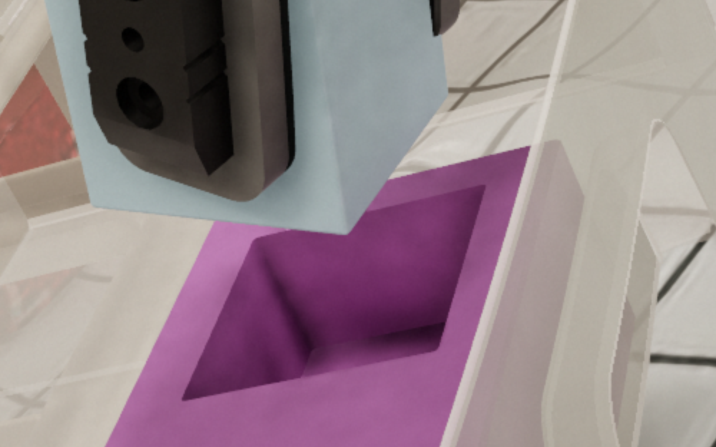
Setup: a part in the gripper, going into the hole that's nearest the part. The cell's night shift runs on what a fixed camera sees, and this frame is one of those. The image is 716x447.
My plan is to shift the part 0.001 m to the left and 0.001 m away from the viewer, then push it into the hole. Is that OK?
Not yet. Tilt the part's tail end 15 degrees to the left and 5 degrees away from the viewer, pivoting on its lower end. Turn it 9 degrees anticlockwise, as seen from its tail end. Then make that move, and push it straight in.
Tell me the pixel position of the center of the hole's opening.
(337, 289)
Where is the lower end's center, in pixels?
(274, 151)
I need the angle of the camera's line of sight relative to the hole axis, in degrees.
61 degrees
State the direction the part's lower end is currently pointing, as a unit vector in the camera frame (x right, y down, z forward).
[0.13, 0.86, 0.49]
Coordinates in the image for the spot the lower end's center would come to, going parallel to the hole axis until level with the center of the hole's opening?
(346, 291)
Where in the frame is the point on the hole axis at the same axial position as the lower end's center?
(266, 149)
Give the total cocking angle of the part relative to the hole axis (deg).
16 degrees
